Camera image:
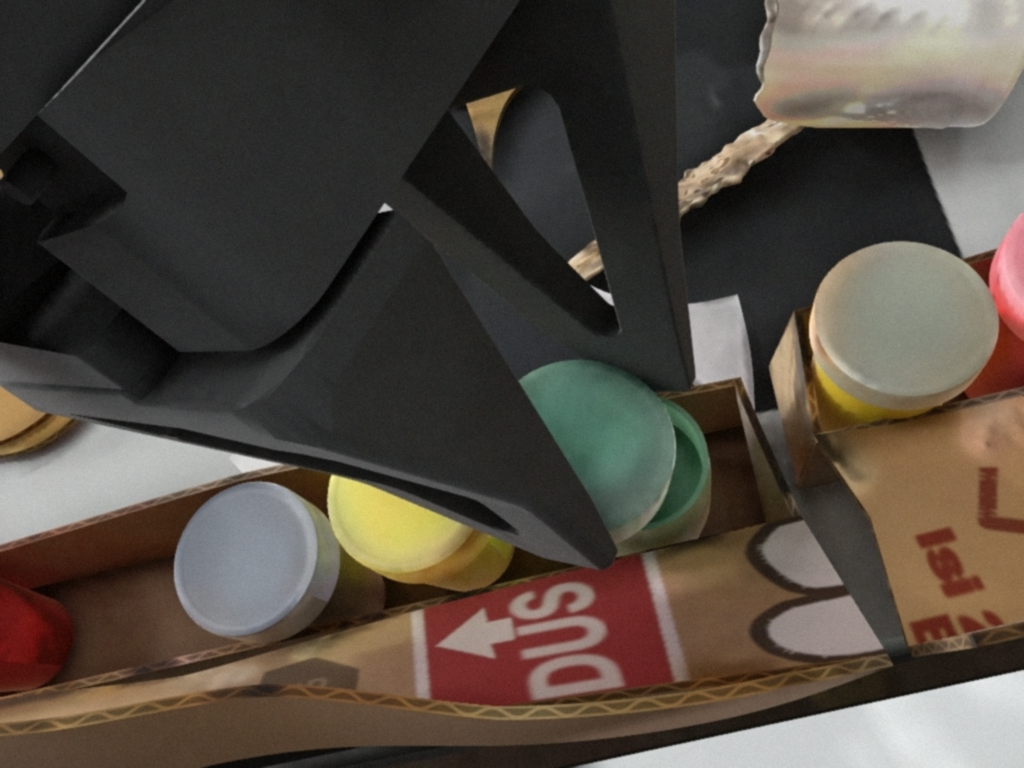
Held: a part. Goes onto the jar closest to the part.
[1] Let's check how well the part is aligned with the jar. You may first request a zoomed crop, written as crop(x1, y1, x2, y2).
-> crop(410, 240, 880, 710)
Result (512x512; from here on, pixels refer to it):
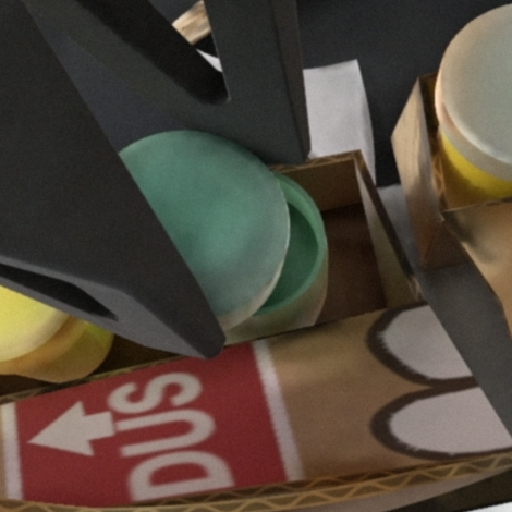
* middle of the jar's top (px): (245, 239)
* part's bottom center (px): (184, 242)
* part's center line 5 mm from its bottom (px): (184, 229)
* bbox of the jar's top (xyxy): [169, 166, 325, 316]
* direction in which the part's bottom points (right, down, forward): [0.06, 0.45, 0.89]

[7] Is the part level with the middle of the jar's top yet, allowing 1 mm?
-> no
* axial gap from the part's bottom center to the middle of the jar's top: 8.5 mm
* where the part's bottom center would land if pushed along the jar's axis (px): (190, 257)
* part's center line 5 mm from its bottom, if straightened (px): (180, 233)

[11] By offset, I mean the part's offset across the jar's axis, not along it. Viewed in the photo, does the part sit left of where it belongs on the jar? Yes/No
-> Yes

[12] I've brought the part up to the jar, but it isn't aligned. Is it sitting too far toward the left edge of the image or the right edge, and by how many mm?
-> The left edge, 9.3 mm

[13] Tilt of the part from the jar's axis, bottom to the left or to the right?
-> left

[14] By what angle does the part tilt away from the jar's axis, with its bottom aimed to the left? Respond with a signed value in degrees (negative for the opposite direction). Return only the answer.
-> +9
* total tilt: 9°
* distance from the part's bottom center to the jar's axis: 9.3 mm
